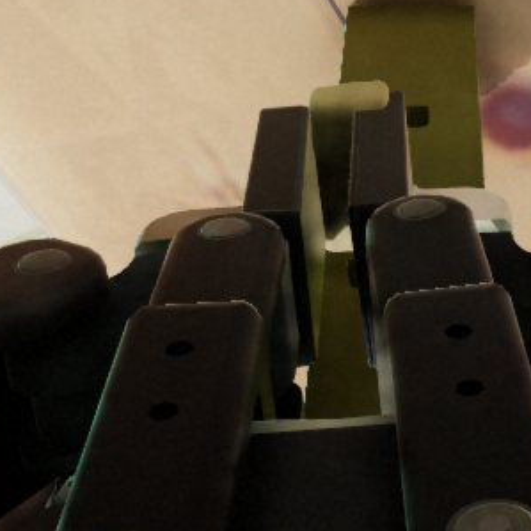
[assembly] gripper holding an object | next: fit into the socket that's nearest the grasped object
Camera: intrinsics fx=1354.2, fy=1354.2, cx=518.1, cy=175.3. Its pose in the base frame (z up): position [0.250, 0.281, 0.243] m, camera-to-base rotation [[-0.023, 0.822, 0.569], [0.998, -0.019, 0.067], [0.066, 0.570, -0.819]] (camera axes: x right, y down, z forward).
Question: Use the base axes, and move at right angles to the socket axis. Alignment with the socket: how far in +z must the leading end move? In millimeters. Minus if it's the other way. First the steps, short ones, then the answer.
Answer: Move right ≈ 4.1 mm, along [0.00, 1.00, -0.05]
Move away from the camera ≈ -0.1 mm, along [0.00, -0.05, -1.00]
z: 4.1 × -0.05 + -0.1 × -1.0 = -0.1 mm
Final answer: -0.1
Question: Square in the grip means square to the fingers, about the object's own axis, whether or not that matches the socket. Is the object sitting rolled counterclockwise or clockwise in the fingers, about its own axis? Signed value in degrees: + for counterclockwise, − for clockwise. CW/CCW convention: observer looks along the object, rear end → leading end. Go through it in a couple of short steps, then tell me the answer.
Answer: Across its leading end, its midline runs from [323, 245] to [392, 247]
Square in the fingers, that would run from [323, 249] to [392, 244]
So it's rolled about 8° clockwise
Final answer: -8
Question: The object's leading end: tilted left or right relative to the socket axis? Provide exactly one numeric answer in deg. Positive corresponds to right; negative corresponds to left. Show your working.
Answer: Leading end at [358, 246]
20 mm back along its center line: [349, 133]
If it were straight, that would be at [351, 131]
The difference has a component of 2.1 px left
At about 7.34 px/mm, that's 2.1 / 7.34 = 0.3 mm
Its rear end leans asin(0.3 / 20) = 1° that way, so its leading end points right
Final answer: +1
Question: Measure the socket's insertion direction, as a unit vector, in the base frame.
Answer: [1.00, 0.00, 0.00]
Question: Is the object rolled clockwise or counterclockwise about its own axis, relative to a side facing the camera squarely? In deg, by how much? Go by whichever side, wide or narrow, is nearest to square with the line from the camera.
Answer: 10 degrees clockwise
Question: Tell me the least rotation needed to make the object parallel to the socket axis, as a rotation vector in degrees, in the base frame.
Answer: [0, -1, -1]
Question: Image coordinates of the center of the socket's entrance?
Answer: [387, 274]
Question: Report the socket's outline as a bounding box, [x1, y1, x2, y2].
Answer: [347, 258, 429, 289]
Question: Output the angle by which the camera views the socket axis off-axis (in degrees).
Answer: 51
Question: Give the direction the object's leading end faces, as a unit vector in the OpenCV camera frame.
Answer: [-0.01, 0.81, 0.59]
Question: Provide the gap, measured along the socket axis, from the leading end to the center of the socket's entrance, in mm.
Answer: 5.3
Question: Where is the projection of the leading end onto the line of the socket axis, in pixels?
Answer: [386, 245]
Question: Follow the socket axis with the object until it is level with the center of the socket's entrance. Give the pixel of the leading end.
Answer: [359, 275]
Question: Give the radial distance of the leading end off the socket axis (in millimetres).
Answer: 4.1
